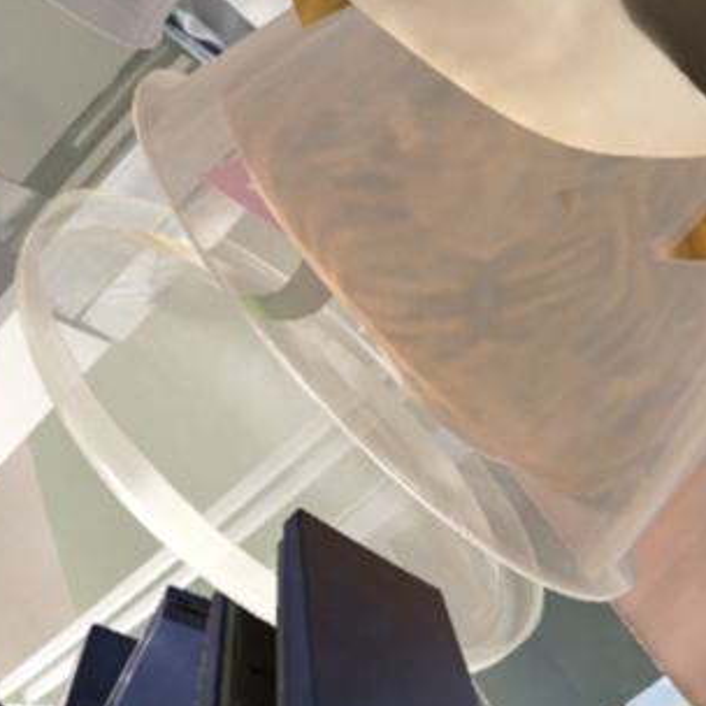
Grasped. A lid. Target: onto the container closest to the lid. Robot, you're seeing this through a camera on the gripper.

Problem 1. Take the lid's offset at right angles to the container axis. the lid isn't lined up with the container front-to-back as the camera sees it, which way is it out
back, away from the camera
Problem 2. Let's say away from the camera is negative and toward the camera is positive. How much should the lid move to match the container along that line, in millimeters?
+11.0 mm
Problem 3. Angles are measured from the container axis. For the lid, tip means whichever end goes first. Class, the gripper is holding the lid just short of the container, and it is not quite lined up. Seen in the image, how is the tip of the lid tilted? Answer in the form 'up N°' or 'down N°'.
up 5°
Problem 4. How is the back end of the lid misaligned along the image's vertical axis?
Tilted down
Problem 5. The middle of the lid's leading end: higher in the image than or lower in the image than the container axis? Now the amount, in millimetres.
Higher, 1.2 mm
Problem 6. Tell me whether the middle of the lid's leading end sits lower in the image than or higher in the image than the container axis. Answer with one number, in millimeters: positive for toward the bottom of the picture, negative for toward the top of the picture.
-1.2
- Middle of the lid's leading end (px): [312, 394]
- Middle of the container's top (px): [398, 323]
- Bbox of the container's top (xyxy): [129, 81, 625, 605]
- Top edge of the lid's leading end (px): [99, 188]
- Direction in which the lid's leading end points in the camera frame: [0.65, -0.76, -0.09]
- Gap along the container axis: 25.6 mm
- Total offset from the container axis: 11.1 mm
